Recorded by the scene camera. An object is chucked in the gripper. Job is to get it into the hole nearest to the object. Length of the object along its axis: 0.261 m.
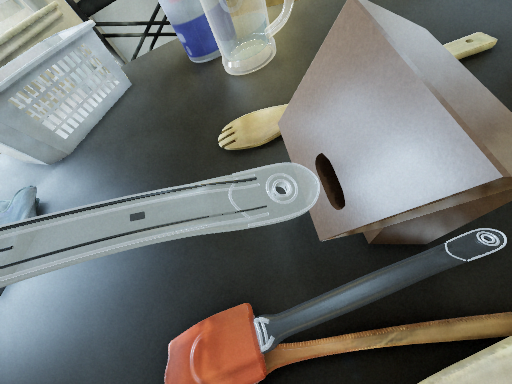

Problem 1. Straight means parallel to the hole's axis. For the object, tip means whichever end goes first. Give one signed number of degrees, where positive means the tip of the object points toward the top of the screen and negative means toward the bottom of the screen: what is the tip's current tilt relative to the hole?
9
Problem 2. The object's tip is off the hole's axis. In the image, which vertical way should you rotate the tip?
Down
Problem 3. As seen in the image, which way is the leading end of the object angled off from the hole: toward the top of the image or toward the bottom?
top
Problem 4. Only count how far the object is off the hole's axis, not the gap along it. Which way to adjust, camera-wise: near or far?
Near.
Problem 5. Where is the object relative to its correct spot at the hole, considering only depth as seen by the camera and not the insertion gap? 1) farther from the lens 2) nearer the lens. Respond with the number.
1
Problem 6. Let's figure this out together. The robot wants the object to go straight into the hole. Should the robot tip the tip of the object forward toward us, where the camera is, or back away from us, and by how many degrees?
Back away from us, 9 degrees.
